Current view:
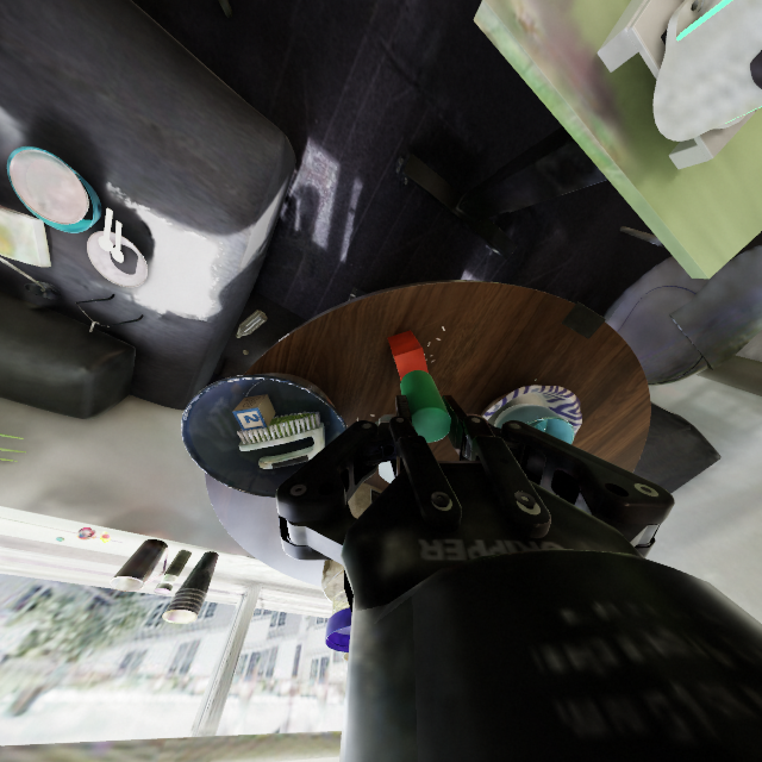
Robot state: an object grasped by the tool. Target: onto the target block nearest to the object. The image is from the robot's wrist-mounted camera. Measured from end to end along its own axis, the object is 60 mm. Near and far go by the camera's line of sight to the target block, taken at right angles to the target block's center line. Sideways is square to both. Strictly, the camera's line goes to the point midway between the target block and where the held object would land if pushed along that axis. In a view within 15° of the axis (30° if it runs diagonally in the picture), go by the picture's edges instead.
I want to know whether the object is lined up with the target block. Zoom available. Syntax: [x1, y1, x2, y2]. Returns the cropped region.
[370, 310, 500, 440]
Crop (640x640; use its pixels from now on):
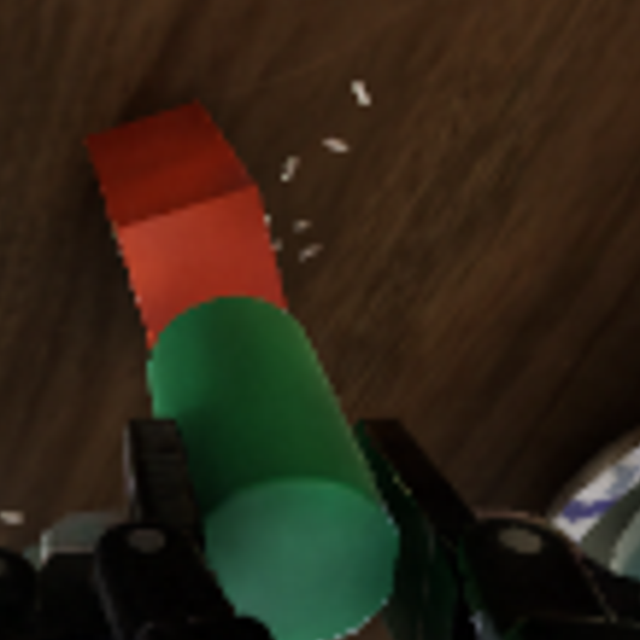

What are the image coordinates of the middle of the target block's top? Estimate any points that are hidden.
(203, 271)

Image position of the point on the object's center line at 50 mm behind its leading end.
(278, 531)

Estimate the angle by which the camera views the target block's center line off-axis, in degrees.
27°

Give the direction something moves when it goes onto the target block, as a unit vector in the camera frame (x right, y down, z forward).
[-0.07, -0.47, 0.88]

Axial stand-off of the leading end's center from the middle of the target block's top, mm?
Can't tell exactly from this far: probably 11 to 35 mm. A closer look would settle it.

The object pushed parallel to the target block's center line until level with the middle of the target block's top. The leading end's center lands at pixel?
(199, 297)

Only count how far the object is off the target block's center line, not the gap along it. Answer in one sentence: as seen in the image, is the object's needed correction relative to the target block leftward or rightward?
Its needed correction is rightward.

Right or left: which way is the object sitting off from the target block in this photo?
left

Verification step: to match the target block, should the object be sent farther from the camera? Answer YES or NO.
NO

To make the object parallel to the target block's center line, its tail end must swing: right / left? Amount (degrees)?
Right, 3°
